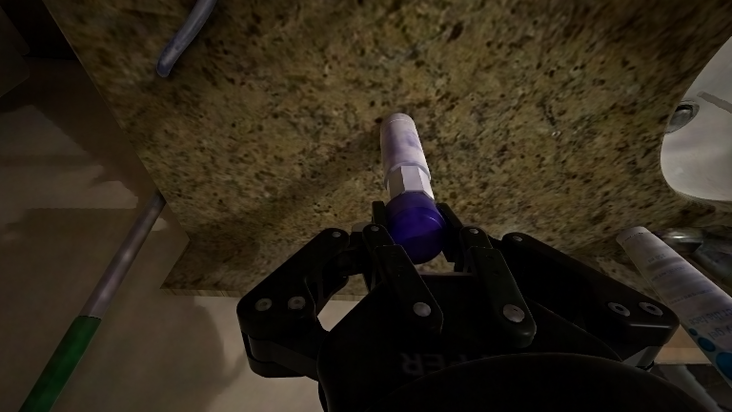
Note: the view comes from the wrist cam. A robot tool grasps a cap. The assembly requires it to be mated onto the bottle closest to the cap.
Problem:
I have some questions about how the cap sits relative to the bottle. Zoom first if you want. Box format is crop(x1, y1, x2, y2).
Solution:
crop(350, 190, 460, 300)
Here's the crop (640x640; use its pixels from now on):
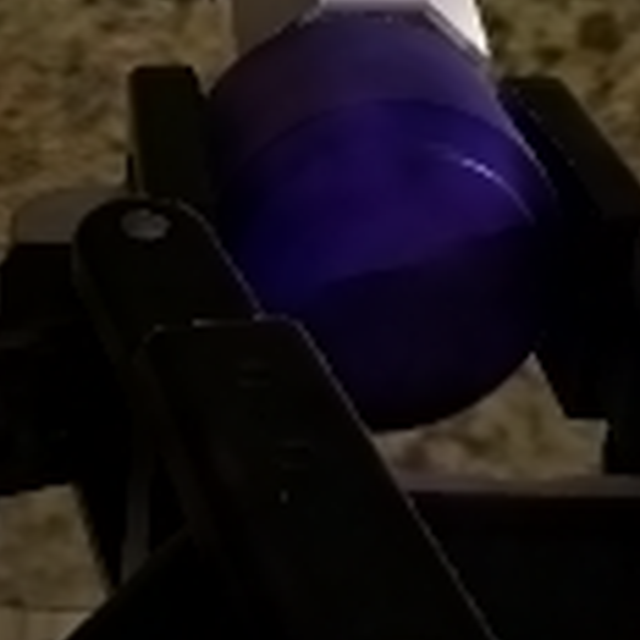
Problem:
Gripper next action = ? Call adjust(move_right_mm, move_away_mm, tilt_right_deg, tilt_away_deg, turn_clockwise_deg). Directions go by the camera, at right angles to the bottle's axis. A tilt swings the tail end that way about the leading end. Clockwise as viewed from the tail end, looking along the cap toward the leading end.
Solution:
adjust(3.3, -0.1, -6, 21, 0)
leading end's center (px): (340, 161)
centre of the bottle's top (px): (358, 98)
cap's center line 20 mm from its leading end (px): (374, 244)
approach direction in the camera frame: [-0.01, -0.69, 0.72]
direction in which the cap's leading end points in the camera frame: [-0.02, -0.38, 0.93]
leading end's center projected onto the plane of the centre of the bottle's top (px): (330, 104)
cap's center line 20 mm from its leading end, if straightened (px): (364, 300)
